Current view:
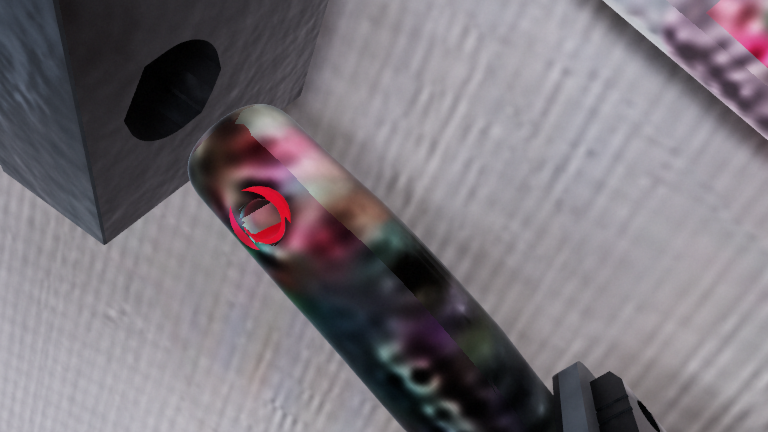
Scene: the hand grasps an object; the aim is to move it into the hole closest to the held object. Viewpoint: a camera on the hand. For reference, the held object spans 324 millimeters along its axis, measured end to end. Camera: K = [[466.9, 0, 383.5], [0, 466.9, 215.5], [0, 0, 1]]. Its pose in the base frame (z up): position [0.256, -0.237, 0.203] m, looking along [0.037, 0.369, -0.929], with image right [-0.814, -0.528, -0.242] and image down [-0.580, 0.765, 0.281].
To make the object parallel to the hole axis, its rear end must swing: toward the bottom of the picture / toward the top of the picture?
Up

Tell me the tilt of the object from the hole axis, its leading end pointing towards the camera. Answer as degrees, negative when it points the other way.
7

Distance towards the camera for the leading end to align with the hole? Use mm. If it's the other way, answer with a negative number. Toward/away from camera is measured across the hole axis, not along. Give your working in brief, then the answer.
Leading end at [217, 131], hole at [177, 92]
Gap along the axis ≈ 18.6 mm
Pushed straight in, it lands at [149, 83]
Its miss has a component of 27.8 px nearer to the camera
Scale that way ≈ 2.5 px/mm
Offset = 27.8 / 2.5 = 11.1 mm
=> -11.1

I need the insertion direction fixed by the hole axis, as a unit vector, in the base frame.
[1.00, 0.00, 0.00]

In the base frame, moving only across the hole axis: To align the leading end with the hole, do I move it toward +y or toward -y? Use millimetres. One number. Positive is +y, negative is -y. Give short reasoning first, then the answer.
Move toward the bottom of the picture ≈ -2.0 mm, along [0.00, 0.91, 0.42]
Move further from the camera ≈ 11.1 mm, along [0.00, 0.42, -0.91]
y: -2.0 × 0.91 + 11.1 × 0.42 = 2.8 mm
=> 2.8

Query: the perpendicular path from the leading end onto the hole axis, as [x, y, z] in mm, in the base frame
[0.0, 2.9, -10.9]

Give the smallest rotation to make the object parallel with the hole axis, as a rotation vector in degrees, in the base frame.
[0, 3, 10]

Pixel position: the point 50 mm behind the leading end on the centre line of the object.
[381, 288]

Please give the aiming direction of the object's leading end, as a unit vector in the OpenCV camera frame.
[-0.72, -0.69, -0.08]

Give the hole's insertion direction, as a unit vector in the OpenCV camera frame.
[-0.81, -0.58, 0.04]
